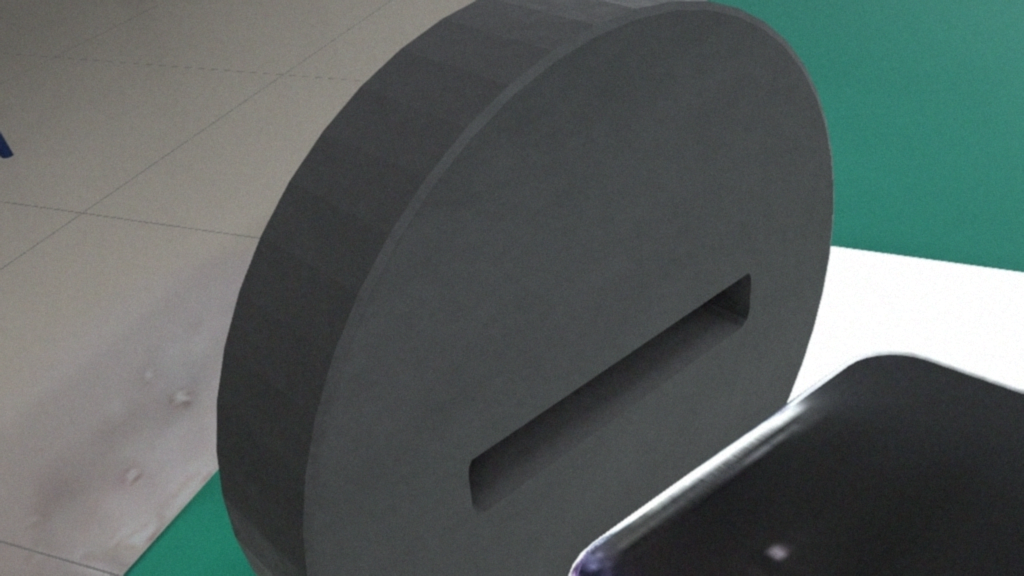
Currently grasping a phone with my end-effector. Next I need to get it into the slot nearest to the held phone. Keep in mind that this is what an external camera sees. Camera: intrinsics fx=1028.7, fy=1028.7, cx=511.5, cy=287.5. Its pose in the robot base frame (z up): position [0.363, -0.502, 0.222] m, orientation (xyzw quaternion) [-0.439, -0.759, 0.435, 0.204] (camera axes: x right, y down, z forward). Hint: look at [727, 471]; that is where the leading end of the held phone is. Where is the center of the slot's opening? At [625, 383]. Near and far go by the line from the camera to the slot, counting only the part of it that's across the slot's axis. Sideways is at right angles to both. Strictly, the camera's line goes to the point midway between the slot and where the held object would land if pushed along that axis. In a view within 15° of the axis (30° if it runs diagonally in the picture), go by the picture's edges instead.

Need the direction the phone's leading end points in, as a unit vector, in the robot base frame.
[-0.31, -0.94, -0.13]
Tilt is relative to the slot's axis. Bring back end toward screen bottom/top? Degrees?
Toward screen bottom, 2°
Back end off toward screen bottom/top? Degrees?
Toward screen top, 2°
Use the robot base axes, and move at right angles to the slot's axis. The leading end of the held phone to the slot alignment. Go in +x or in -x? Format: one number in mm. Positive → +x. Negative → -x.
-15.3
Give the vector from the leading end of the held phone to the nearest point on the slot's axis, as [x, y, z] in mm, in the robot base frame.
[-15.3, 4.0, -10.5]
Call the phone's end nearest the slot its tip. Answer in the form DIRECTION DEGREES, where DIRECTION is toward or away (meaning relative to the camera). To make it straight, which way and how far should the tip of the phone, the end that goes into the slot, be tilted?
toward 8
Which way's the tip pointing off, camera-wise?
Away from the camera.
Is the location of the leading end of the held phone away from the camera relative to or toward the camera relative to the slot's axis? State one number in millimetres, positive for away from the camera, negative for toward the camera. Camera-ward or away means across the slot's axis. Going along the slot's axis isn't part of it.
-18.4
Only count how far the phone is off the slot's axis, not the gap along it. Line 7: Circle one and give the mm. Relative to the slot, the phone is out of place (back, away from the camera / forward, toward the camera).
Forward, toward the camera, 18.4 mm
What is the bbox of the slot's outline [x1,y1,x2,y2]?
[466, 270, 751, 519]
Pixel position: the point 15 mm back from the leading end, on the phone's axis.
[807, 512]
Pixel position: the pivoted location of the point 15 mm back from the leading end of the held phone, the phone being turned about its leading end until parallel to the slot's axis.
[810, 518]
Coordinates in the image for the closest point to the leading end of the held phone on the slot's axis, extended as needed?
[782, 469]
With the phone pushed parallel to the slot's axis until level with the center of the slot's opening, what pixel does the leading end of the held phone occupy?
[565, 378]
